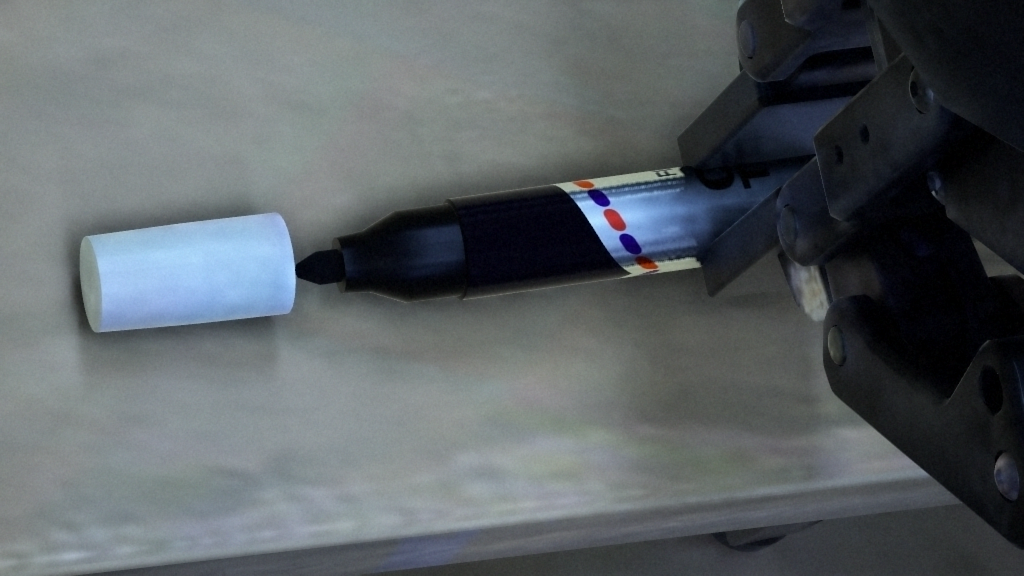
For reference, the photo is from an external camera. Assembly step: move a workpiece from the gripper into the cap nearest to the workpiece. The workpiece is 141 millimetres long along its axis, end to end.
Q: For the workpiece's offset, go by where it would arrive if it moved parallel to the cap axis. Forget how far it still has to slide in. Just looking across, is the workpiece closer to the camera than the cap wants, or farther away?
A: closer
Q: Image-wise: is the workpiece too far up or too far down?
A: Too far down
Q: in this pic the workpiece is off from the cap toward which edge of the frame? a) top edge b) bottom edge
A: b
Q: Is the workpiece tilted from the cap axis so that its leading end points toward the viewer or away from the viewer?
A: away
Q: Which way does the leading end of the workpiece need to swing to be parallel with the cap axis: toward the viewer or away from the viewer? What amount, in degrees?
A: 4° toward
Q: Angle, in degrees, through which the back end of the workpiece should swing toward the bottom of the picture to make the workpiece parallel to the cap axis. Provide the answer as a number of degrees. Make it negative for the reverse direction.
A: 1
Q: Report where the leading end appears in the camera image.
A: (294, 271)
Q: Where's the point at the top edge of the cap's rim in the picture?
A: (275, 213)
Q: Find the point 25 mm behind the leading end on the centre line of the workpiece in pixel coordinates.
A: (464, 248)
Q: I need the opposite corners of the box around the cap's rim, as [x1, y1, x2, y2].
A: [267, 213, 295, 312]
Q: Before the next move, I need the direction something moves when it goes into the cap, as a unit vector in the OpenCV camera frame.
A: [-0.94, 0.11, -0.33]
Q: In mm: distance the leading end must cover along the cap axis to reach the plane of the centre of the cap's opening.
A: 1.4 mm
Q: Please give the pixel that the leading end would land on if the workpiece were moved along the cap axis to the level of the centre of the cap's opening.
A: (285, 272)
